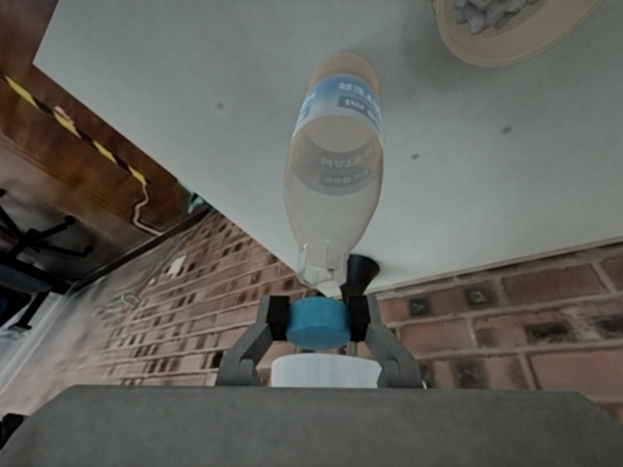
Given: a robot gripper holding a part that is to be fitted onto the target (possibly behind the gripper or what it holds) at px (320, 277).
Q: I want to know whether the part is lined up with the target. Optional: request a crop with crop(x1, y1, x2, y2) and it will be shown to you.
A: crop(260, 260, 370, 370)
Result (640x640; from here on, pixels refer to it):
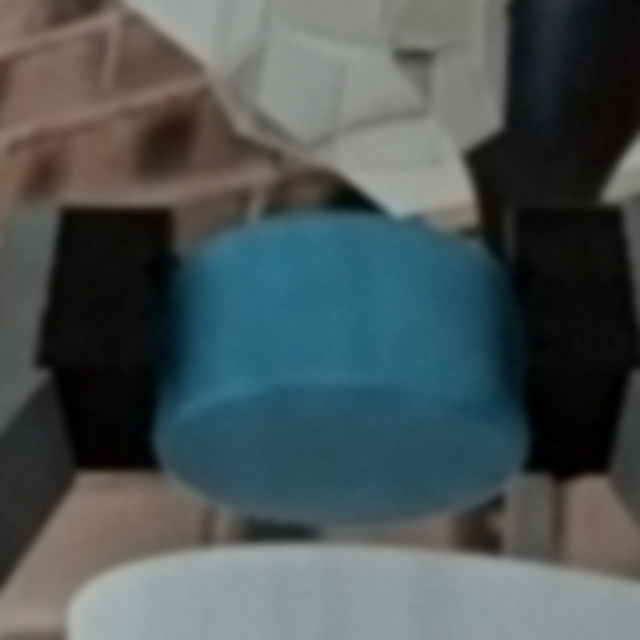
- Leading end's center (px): (341, 294)
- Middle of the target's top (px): (354, 101)
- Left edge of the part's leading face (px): (166, 287)
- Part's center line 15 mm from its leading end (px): (340, 464)
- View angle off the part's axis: 63°
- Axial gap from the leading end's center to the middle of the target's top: 10.4 mm
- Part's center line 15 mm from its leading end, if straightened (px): (321, 466)

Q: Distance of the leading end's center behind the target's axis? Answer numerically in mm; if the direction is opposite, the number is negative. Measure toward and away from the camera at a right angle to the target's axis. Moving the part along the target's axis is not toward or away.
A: 15.6

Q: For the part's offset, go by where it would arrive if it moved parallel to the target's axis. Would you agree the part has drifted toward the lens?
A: No

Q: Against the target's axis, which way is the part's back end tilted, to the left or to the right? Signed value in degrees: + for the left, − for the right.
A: -6

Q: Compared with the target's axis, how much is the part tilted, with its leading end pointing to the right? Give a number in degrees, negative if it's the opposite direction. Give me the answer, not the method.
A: -6

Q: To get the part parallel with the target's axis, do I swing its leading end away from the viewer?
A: No

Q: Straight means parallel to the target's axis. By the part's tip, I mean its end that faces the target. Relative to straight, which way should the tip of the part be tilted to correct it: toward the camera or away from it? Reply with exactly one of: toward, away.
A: toward
